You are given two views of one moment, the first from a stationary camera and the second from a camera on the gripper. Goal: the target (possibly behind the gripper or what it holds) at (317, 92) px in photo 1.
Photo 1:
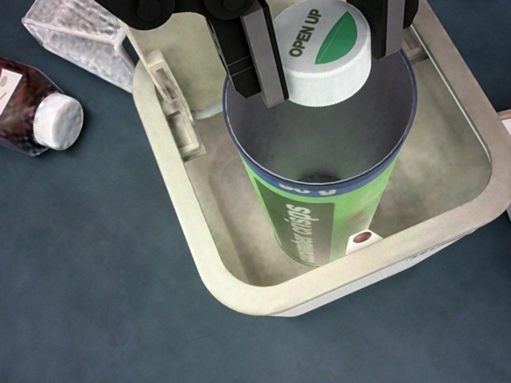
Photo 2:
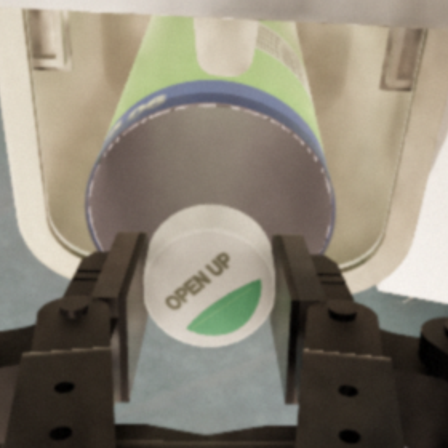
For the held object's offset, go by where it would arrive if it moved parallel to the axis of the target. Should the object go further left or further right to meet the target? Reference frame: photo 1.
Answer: left

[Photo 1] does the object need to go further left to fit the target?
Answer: yes

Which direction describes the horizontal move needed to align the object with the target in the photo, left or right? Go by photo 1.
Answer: Left

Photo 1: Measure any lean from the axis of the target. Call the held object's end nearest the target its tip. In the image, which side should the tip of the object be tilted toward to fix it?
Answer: Left

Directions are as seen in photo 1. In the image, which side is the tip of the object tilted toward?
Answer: Right

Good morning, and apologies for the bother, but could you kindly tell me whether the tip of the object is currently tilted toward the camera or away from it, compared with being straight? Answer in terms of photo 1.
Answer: Toward

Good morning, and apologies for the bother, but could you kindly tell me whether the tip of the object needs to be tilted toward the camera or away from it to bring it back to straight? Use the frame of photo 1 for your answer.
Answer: Away

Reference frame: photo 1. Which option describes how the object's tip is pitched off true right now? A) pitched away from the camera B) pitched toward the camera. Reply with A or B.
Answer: B
